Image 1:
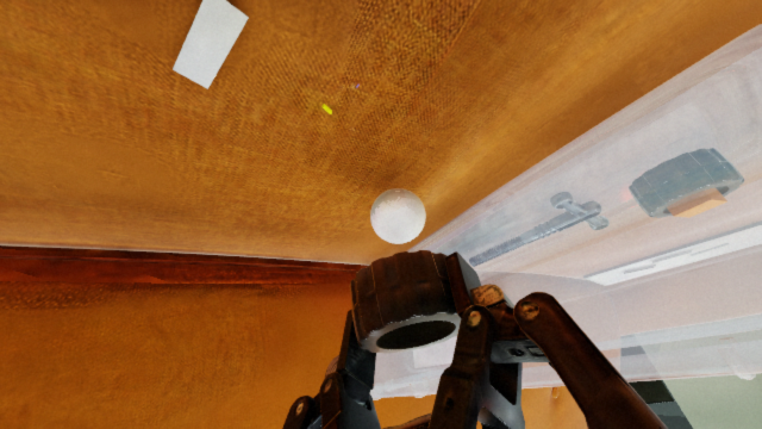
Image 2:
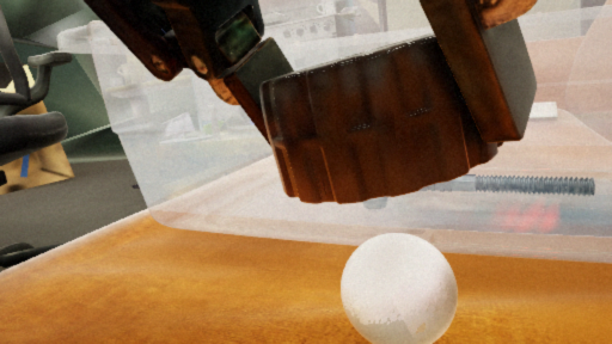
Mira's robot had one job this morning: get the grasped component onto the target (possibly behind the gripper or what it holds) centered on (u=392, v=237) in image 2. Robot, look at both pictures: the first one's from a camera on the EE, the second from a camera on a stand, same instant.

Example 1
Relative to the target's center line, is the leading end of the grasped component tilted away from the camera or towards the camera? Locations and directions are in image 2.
Away

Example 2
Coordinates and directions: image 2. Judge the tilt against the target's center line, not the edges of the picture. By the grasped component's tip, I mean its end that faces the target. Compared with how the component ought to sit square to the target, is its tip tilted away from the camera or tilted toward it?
Away from the camera

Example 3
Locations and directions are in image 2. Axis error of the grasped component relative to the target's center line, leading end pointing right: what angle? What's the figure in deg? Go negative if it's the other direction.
7

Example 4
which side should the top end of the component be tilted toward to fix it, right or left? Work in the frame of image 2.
right

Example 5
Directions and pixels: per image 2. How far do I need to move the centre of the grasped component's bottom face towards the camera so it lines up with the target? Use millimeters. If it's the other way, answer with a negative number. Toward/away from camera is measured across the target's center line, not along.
-7
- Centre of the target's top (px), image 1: [404, 240]
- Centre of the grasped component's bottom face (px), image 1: [402, 279]
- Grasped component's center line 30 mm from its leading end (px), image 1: [415, 333]
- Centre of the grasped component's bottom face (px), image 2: [387, 163]
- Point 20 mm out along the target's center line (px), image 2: [386, 175]
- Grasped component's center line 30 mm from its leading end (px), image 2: [362, 58]
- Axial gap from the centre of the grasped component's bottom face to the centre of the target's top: 25 mm
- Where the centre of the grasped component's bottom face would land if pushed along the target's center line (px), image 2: [394, 246]
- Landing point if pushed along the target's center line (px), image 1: [393, 240]
